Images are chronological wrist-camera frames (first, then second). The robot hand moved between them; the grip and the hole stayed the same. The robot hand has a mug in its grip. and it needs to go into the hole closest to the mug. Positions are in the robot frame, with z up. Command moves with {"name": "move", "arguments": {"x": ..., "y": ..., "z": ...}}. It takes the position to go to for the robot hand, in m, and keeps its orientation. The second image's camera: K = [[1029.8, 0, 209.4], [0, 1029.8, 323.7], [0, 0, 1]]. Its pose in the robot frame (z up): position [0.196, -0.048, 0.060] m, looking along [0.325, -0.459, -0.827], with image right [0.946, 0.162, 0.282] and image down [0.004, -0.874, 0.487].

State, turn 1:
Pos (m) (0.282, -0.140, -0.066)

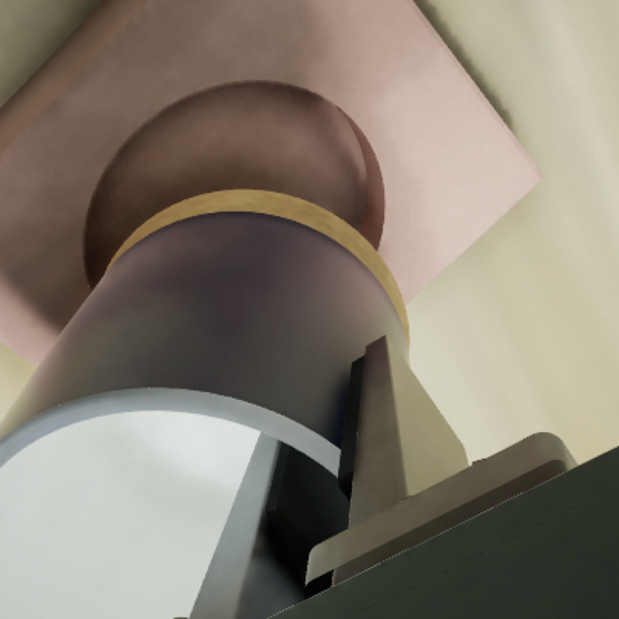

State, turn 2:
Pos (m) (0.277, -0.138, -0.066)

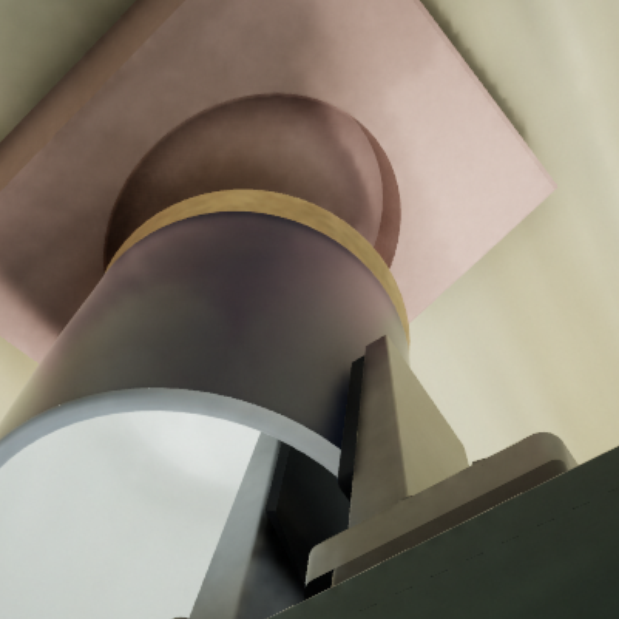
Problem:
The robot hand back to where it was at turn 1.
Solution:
{"name": "move", "arguments": {"x": 0.282, "y": -0.140, "z": -0.066}}
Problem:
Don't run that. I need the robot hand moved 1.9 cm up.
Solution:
{"name": "move", "arguments": {"x": 0.277, "y": -0.138, "z": -0.047}}
